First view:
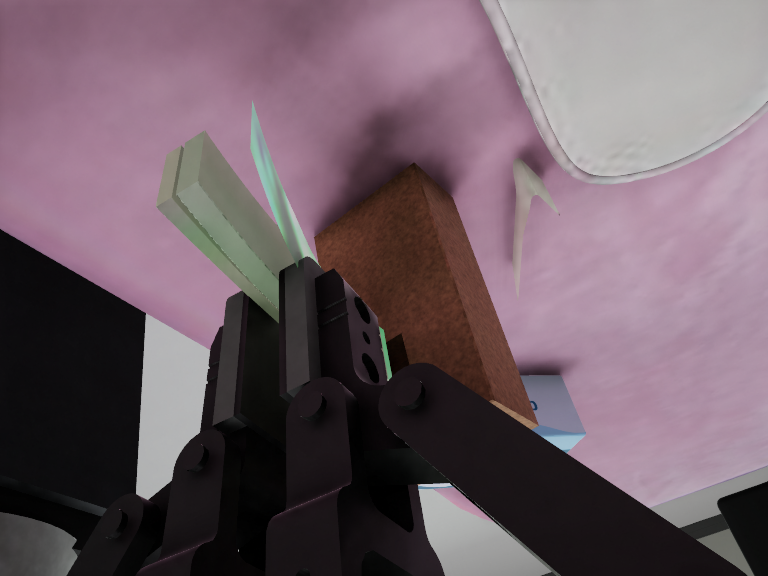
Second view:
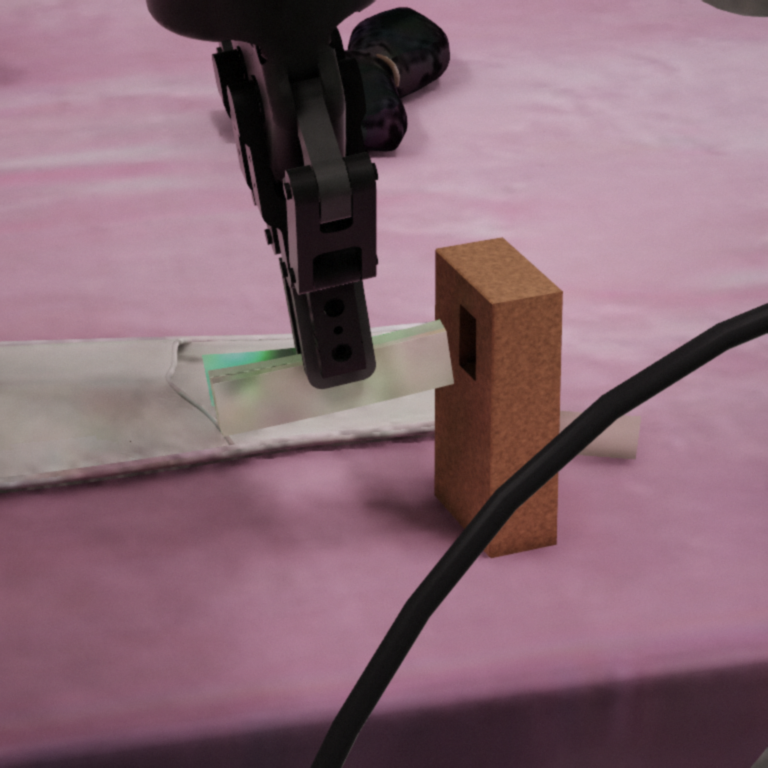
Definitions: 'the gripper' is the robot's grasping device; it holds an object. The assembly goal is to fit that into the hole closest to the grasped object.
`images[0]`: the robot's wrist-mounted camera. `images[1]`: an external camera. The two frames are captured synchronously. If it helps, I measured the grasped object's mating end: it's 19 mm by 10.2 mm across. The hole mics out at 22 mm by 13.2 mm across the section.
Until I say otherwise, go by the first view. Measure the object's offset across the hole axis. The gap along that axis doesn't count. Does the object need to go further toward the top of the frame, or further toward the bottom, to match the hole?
Further toward the bottom

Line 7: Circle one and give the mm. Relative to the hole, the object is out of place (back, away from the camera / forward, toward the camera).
Back, away from the camera, 1 mm

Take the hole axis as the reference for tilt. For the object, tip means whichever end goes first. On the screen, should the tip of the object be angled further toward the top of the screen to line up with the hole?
Yes

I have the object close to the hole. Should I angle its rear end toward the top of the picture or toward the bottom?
Bottom
